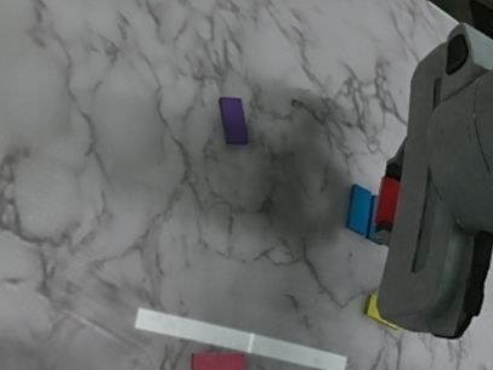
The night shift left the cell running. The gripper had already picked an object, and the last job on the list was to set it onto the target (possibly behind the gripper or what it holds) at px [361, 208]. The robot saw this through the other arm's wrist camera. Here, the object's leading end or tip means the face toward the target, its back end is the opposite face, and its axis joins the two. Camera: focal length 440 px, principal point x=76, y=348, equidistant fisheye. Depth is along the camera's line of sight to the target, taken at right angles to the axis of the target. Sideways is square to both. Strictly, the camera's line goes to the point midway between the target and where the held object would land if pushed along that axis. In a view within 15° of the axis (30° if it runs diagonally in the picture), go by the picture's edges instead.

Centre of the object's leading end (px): x=386, y=204
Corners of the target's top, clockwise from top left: x=355, y=182, x=372, y=191, x=366, y=235, x=348, y=226
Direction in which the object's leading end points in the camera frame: [0.28, -0.07, 0.96]
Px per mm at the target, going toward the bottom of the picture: 1.1
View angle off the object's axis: 28 deg
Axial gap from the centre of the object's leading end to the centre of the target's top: 37.0 mm
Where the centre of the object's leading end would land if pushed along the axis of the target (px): x=362, y=213
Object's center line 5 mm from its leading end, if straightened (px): x=390, y=203
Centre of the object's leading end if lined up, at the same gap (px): x=385, y=199

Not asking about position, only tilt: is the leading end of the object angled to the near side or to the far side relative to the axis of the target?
Far side

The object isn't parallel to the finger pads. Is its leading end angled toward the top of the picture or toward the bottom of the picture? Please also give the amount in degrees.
Hard to tell from this view: somewhere between 7 deg up and 29 deg down. I'd look again from closer, or from another side.
